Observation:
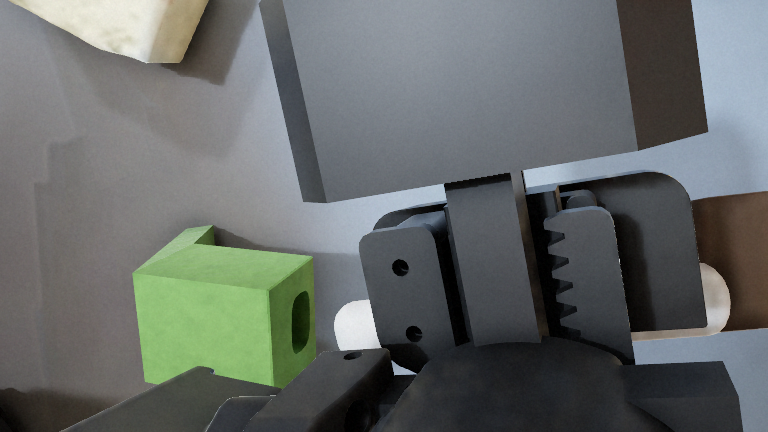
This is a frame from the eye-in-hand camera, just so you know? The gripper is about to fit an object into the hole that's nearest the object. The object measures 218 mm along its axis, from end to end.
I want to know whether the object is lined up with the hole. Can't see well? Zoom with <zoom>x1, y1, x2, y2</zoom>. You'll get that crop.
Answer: <zoom>240, 240, 380, 380</zoom>
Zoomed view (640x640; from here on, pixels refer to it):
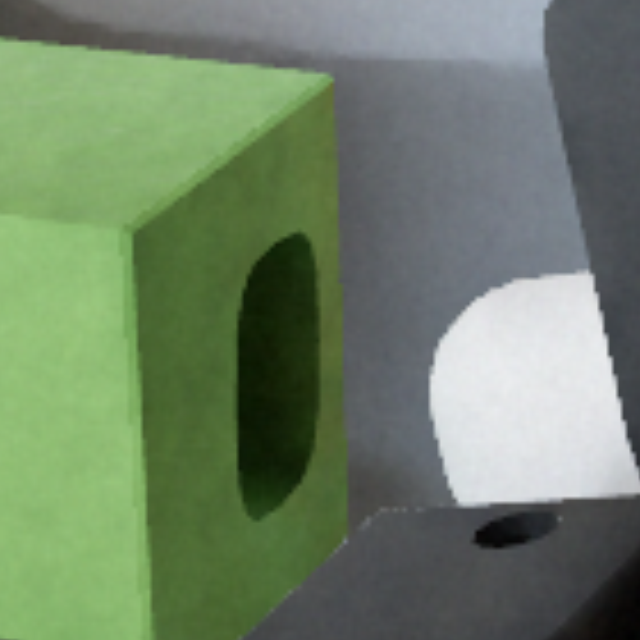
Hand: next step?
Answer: Tilt the object's back end 12° down in the image and 6° away from the camera, pivoting on its leading end. Shift the object 2 mm up in the image and 7 mm toward the camera. Then guide it straight in.
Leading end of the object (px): [446, 427]
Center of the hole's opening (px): [278, 375]
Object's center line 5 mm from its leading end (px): [508, 422]
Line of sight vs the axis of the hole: 66°
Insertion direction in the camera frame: [-0.95, -0.08, 0.29]
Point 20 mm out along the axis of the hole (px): [534, 411]
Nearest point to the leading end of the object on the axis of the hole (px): [419, 395]
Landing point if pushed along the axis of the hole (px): [309, 407]
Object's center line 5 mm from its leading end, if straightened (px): [509, 437]
